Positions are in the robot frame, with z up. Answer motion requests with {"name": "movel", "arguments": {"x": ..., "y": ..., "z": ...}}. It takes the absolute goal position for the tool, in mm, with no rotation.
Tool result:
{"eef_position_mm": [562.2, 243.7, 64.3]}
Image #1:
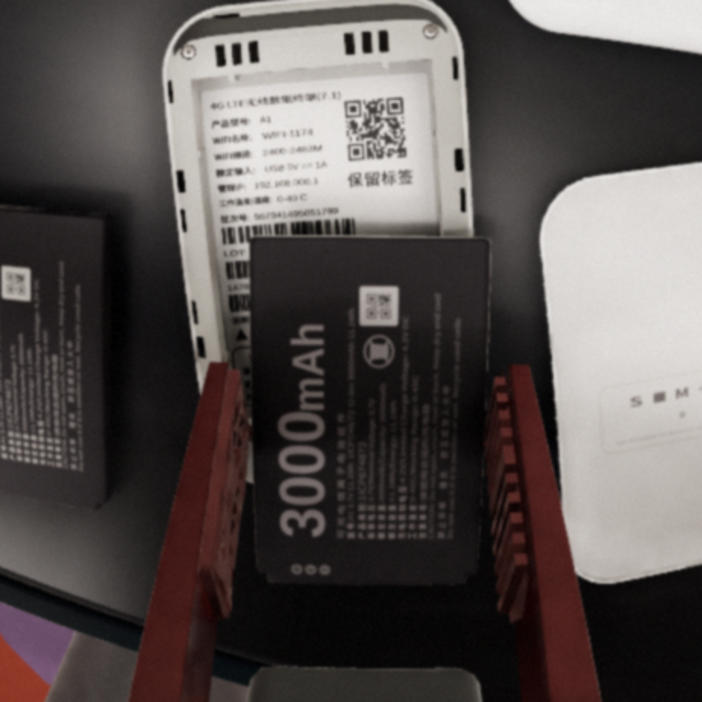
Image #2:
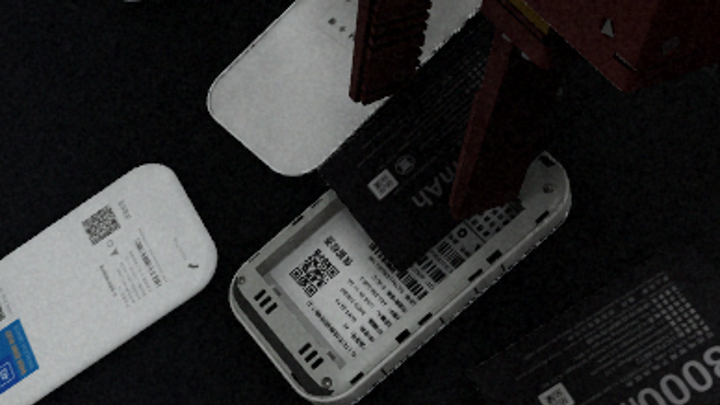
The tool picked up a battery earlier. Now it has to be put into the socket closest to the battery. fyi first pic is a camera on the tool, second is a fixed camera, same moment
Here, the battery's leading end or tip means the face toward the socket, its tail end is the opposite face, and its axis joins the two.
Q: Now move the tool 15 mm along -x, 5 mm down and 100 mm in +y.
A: {"name": "movel", "arguments": {"x": 547.2, "y": 343.7, "z": 59.3}}
